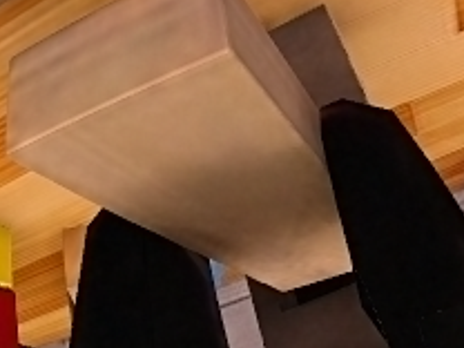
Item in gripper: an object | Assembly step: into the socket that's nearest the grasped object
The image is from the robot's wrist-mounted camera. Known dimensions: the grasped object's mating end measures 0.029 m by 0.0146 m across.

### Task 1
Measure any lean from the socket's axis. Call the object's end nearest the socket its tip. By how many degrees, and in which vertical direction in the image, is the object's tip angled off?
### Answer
4° up

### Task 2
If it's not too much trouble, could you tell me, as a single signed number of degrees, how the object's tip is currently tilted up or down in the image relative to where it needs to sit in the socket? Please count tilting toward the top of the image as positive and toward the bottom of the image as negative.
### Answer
+4°

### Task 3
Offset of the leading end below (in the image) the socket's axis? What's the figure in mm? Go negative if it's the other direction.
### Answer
-2.4

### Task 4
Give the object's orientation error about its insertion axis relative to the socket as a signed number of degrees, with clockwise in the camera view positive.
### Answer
5°

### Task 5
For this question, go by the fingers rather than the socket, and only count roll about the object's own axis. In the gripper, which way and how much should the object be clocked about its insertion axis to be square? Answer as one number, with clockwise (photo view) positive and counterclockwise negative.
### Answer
-3°

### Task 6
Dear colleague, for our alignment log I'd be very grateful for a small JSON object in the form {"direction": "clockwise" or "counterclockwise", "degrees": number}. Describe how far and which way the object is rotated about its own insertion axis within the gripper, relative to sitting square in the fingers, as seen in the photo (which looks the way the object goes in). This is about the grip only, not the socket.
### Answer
{"direction": "clockwise", "degrees": 3}

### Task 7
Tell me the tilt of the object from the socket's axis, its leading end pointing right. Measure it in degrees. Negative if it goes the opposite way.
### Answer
-4

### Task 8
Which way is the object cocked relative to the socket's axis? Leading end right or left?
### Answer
Left

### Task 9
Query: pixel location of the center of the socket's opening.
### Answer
(327,260)

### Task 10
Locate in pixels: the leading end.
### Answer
(331,248)

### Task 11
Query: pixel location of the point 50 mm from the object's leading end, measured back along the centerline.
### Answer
(249,185)

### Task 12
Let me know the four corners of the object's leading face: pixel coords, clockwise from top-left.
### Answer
(270,238), (380,202), (396,257), (283,292)

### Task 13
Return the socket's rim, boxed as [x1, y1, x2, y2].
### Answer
[264, 206, 396, 312]

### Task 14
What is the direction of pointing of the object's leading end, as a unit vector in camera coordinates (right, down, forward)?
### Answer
[0.30, 0.34, 0.89]

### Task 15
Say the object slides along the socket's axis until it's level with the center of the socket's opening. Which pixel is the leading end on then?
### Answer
(333,249)
